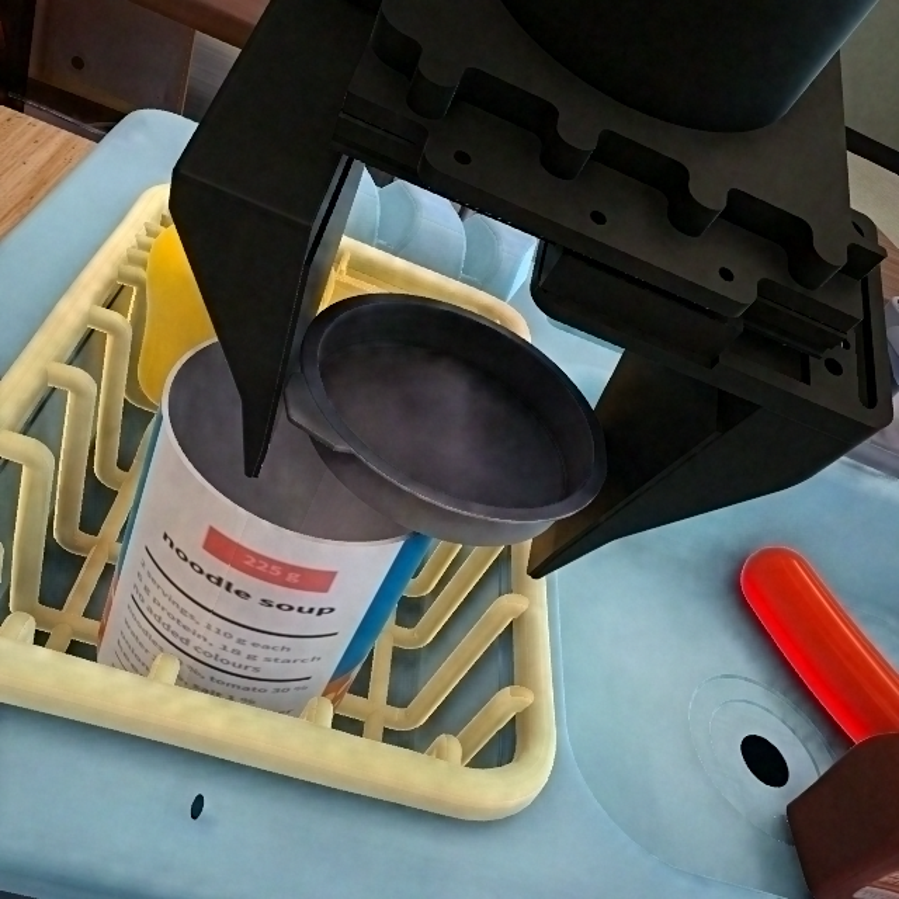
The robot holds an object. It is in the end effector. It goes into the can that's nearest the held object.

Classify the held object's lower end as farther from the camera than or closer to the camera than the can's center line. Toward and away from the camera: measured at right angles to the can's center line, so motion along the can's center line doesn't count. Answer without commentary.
Farther
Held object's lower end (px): (439, 436)
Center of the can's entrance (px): (320, 428)
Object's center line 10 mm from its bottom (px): (458, 401)
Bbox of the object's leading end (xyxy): [302, 345, 566, 547]
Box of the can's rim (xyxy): [168, 333, 456, 542]
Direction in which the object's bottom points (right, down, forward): [-0.39, 0.70, 0.60]
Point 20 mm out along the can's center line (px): (352, 352)
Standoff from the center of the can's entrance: 4.7 mm
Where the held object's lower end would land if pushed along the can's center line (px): (430, 452)
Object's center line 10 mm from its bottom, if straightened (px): (458, 401)
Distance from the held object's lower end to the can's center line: 24.2 mm
